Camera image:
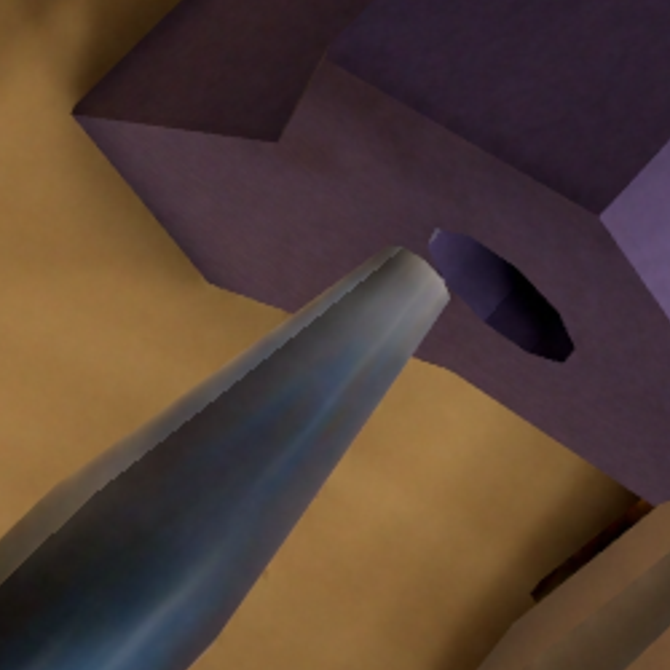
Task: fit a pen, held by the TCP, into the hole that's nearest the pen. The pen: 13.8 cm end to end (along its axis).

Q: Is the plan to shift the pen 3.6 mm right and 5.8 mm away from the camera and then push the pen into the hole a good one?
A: Not yet. Swing the pen's rear end 6.8° away from the camera, pivoting on its leading end. Then make that move, and slide it straight in.
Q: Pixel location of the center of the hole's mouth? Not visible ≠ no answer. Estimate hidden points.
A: (499, 296)
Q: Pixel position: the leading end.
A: (416, 275)
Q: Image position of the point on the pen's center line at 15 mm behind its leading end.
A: (205, 499)
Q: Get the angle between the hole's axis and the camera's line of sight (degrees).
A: 70.8
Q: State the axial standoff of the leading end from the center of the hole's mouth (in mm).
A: 4.0
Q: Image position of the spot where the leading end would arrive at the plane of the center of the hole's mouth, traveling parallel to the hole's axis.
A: (472, 216)
